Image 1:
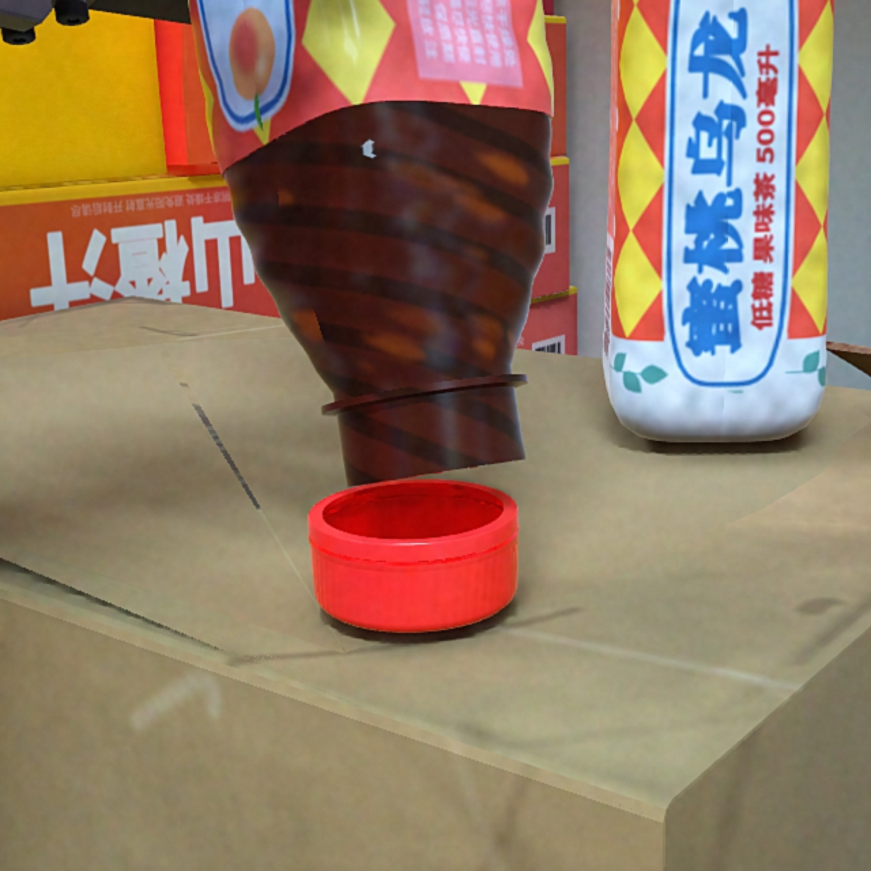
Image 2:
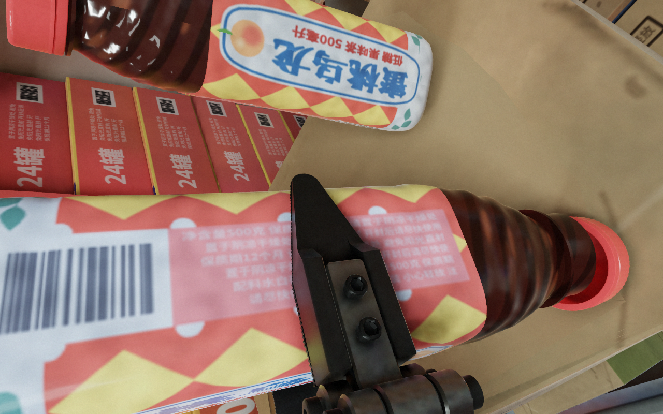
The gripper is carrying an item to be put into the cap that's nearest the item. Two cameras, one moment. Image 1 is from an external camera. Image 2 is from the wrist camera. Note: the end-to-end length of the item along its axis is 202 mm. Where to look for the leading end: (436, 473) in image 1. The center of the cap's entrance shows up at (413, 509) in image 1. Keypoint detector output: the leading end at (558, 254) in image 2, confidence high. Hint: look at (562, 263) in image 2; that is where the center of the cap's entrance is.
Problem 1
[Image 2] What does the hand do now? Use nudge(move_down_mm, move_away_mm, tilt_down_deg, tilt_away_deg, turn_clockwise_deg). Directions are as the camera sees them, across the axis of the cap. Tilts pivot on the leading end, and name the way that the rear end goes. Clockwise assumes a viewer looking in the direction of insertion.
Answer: nudge(4.0, 2.6, 0, -18, 0)
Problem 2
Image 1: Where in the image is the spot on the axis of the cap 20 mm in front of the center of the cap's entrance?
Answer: (409, 407)
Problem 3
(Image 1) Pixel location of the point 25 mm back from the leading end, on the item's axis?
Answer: (416, 342)
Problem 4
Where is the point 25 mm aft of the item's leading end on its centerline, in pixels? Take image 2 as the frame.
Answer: (509, 260)
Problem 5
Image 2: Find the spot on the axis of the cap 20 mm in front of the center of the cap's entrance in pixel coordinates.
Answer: (538, 267)
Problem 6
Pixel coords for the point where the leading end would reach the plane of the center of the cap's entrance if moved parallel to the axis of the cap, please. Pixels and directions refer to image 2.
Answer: (566, 253)
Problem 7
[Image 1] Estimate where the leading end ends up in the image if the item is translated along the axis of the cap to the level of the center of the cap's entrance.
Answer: (437, 510)
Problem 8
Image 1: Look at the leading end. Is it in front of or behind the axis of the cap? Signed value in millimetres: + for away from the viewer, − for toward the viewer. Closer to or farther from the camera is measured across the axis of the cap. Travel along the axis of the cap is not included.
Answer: -1
